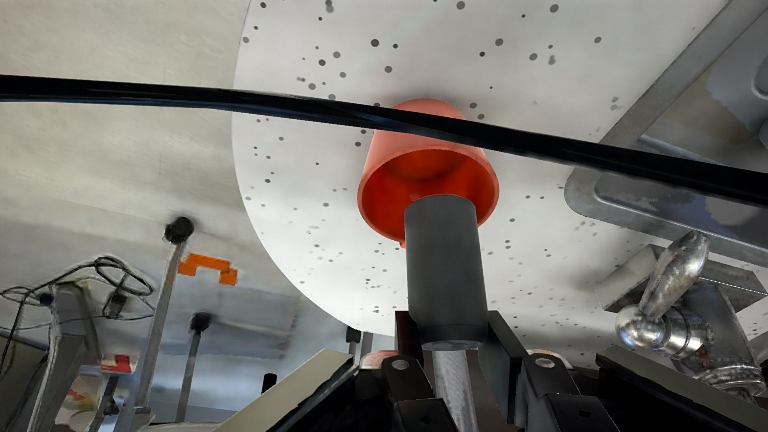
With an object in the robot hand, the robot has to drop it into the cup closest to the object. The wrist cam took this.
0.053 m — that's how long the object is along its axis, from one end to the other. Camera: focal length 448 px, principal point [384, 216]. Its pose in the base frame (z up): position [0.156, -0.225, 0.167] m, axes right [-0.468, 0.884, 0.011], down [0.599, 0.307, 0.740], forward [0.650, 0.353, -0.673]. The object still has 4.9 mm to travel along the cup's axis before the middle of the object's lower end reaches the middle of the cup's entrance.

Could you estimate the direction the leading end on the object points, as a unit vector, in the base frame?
[-0.25, -0.14, -0.96]
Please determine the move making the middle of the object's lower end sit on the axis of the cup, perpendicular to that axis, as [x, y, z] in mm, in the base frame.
[3.0, -2.9, 0.0]
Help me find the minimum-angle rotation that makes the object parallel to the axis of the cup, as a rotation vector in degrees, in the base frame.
[8, -14, 0]
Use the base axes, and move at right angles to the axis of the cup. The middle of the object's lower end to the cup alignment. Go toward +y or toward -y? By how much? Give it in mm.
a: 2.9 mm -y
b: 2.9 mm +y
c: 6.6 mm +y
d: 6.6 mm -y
a
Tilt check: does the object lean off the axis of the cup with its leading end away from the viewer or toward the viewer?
toward
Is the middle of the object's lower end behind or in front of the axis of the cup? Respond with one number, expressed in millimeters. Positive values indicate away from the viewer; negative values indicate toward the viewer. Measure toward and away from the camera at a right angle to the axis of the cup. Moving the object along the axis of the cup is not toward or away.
-0.6
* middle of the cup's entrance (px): [427, 201]
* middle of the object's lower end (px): [439, 207]
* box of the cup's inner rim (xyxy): [361, 150, 494, 242]
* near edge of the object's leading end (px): [437, 191]
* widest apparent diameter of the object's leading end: 69 px
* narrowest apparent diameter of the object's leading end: 31 px
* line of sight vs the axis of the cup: 46 degrees
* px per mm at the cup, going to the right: 2.5
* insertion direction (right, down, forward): [-0.01, -0.74, 0.67]
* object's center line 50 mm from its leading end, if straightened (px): [453, 321]
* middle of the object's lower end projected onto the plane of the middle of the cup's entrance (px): [437, 199]
